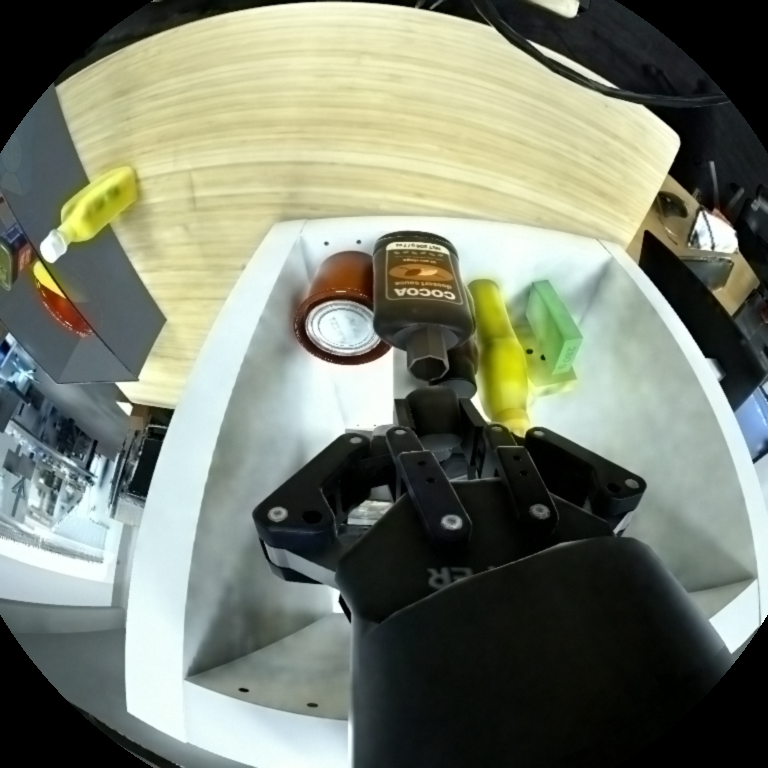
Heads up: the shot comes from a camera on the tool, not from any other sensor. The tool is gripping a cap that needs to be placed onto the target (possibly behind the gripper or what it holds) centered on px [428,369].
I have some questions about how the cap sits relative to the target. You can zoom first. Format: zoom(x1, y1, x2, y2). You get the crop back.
zoom(350, 330, 510, 490)
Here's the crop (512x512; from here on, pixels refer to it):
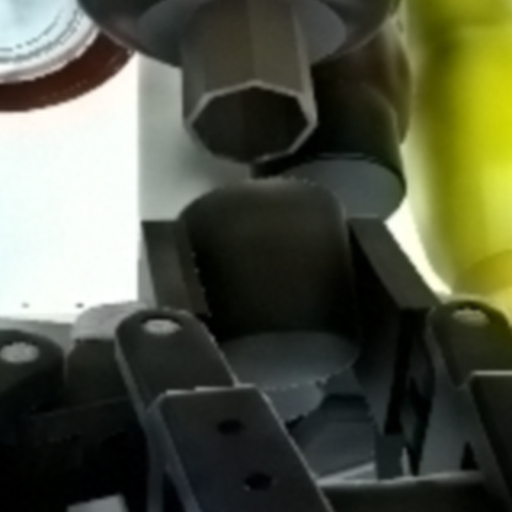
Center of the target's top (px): (250, 125)
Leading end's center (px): (259, 221)
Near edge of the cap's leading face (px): (255, 177)
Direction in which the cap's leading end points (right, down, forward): [-0.02, -0.85, 0.52]
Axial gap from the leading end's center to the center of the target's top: 21.4 mm
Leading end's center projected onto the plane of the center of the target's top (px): (251, 125)
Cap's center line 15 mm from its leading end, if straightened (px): (264, 297)

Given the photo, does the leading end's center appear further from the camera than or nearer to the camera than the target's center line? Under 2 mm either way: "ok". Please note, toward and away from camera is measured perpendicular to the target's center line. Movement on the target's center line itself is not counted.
ok

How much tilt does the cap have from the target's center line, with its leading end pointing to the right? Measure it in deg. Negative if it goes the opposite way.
-1

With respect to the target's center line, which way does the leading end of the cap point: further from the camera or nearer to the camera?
Nearer

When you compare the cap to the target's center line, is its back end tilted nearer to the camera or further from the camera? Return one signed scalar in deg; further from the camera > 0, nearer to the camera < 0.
4
